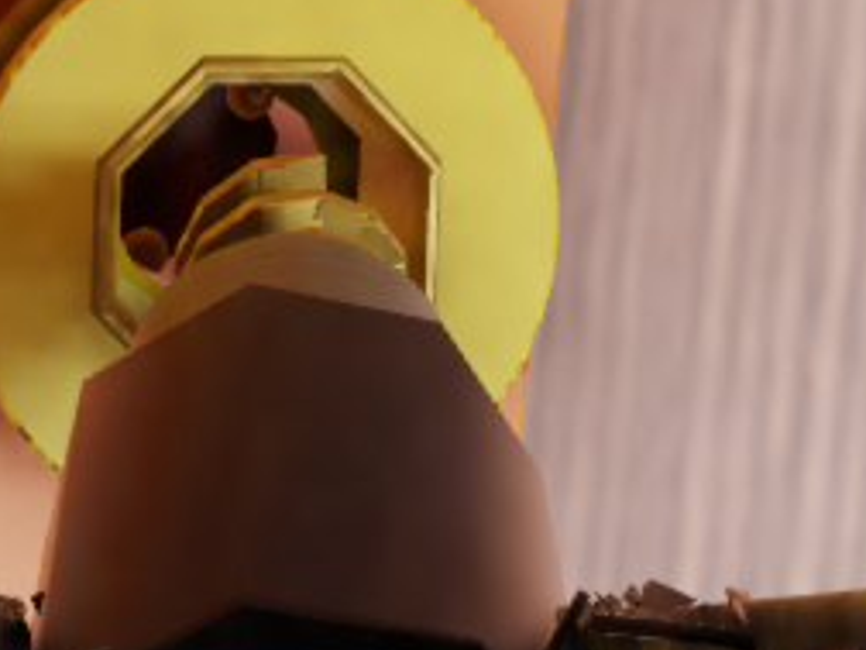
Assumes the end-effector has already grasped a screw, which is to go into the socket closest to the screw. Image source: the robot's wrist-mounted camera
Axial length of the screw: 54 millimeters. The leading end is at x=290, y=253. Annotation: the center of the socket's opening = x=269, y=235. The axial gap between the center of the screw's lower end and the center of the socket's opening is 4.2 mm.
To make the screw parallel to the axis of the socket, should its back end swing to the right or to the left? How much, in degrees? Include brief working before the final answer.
Leading end at x=290, y=253
30 mm back along its center line: x=292, y=537
If it were straight, that would be at x=461, y=391
The difference has a component of 159.6 px to the left
At about 22.36 px/mm, that's 159.6 / 22.36 = 7.1 mm
Its back end leans asin(7.1 / 30) = 14° that way, so its leading end points to the right
Answer: Right, 14°
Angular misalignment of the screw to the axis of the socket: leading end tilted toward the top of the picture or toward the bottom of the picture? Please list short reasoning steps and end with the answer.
Leading end at x=290, y=253
30 mm back along its center line: x=292, y=537
If it were straight, that would be at x=461, y=391
The difference has a component of 143.5 px toward the bottom of the picture
At about 23.06 px/mm, that's 143.5 / 23.06 = 6.2 mm
Its back end leans asin(6.2 / 30) = 12° that way, so its leading end points toward the top of the picture
Answer: Up
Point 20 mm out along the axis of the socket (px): x=368, y=316
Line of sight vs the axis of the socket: 18°
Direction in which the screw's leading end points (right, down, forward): [-0.03, -0.23, 0.97]
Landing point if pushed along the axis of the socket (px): x=271, y=237
